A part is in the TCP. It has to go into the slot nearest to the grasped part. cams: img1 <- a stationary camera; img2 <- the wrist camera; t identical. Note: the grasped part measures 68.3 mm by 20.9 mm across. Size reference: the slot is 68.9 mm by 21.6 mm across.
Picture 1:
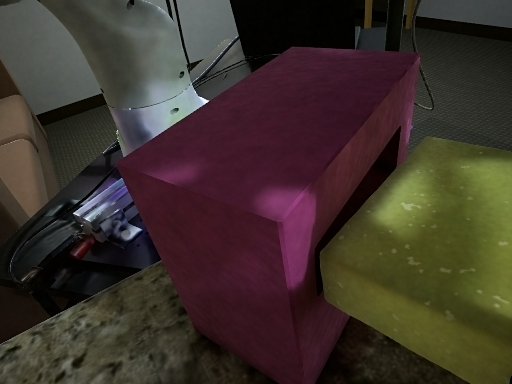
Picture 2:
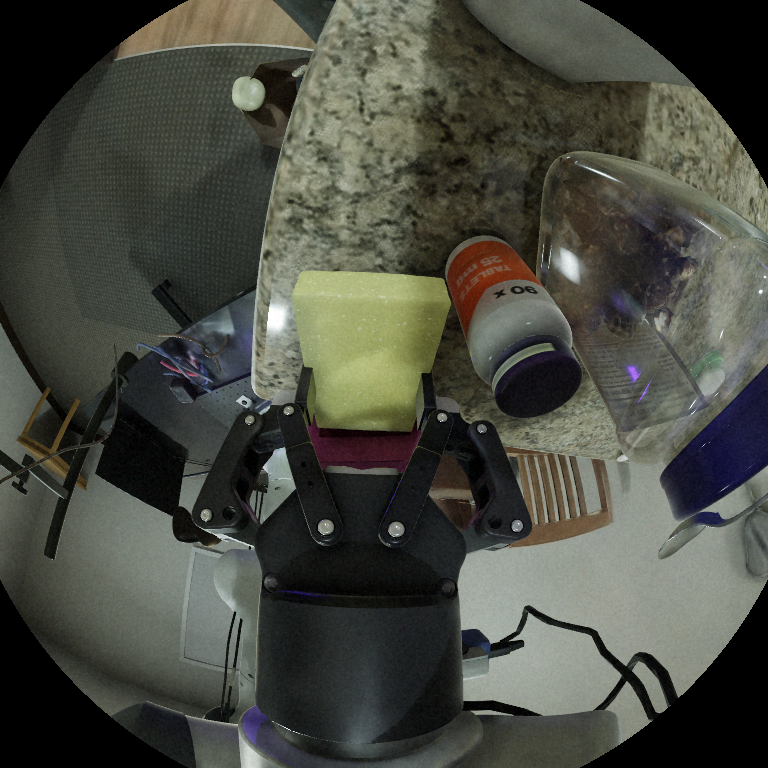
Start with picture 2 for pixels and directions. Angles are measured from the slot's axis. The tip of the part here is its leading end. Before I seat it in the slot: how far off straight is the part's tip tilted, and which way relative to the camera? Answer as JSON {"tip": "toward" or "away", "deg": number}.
{"tip": "away", "deg": 4.5}

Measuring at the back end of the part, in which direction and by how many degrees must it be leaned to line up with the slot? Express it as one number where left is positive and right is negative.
+6.7°

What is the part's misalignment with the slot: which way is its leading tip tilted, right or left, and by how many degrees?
Left, 6.7 degrees

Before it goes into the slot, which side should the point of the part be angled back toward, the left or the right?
It should be angled back toward the right.

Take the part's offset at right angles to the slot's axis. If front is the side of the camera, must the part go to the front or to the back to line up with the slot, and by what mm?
To the front, 2 mm.
